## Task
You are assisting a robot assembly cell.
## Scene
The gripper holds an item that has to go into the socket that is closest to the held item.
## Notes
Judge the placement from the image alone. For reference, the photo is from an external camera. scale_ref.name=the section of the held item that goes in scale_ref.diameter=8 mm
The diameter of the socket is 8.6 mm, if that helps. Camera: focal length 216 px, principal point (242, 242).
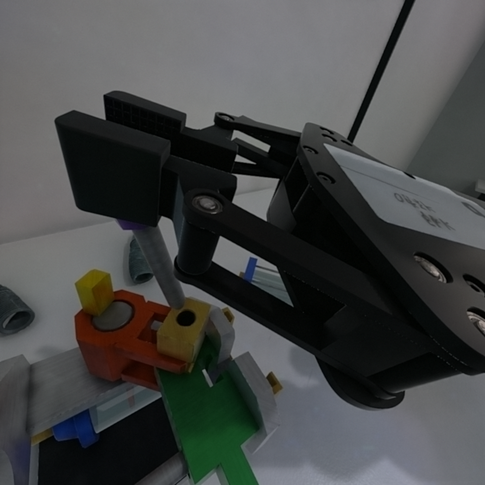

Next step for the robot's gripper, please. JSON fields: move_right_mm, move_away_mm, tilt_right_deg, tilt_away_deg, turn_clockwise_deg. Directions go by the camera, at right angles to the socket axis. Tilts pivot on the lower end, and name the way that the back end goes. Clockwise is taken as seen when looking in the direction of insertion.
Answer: {"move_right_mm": 3.9, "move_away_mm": -1.7, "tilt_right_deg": 13, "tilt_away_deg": 7, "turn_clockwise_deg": 0}

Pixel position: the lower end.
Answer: (178, 305)

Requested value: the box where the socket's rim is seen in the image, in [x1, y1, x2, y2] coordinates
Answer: [177, 310, 195, 325]

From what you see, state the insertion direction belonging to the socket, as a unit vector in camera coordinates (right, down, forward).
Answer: [-0.19, 0.81, 0.55]

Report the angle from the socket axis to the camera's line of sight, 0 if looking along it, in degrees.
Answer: 36 deg

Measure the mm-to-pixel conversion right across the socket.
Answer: 2.1

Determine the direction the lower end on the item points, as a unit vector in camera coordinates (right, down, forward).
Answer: [0.02, 0.72, 0.69]

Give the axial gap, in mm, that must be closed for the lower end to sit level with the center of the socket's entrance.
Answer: 8 mm

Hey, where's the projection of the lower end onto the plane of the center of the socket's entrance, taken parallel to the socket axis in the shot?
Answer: (178, 315)
